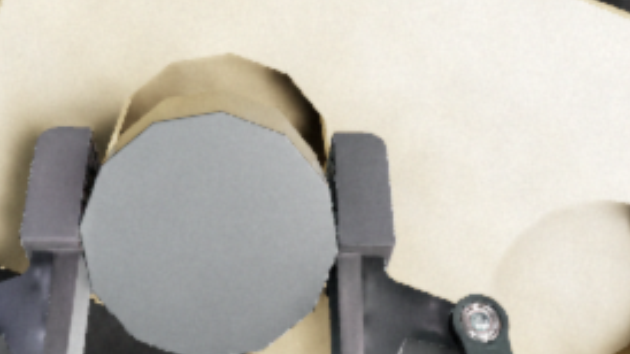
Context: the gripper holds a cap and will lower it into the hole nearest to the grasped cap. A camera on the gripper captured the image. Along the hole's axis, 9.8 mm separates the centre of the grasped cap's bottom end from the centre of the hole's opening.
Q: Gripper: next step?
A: Move the cap 2.9 mm toward the top of the picture. Then guide it straight in.
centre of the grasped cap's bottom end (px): (213, 198)
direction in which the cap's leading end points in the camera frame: [-0.01, -0.16, 0.99]
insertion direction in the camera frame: [0.00, -0.18, 0.98]
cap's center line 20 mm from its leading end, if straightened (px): (207, 237)
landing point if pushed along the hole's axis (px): (215, 182)
